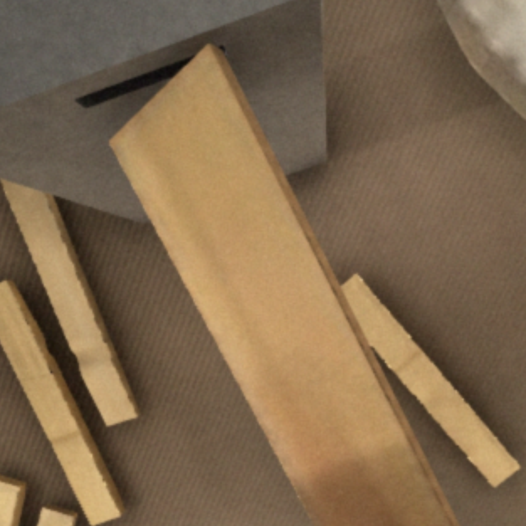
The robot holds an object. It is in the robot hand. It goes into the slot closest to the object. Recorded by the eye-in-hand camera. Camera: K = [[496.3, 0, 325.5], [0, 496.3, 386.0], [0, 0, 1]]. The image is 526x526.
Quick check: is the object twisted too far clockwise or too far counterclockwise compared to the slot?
counterclockwise

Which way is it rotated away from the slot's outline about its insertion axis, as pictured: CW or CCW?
CCW

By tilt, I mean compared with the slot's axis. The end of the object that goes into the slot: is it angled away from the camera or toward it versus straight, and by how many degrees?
Away from the camera, 6°

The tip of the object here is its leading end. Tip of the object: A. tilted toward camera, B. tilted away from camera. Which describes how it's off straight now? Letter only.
B

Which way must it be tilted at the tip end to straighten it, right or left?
right

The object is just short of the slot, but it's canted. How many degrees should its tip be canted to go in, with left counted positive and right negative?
-8°

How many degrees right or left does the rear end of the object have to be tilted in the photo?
8° left.

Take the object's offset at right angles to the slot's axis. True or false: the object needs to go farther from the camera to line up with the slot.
True

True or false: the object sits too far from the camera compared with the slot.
False

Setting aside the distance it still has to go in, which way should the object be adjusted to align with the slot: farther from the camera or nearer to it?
Farther
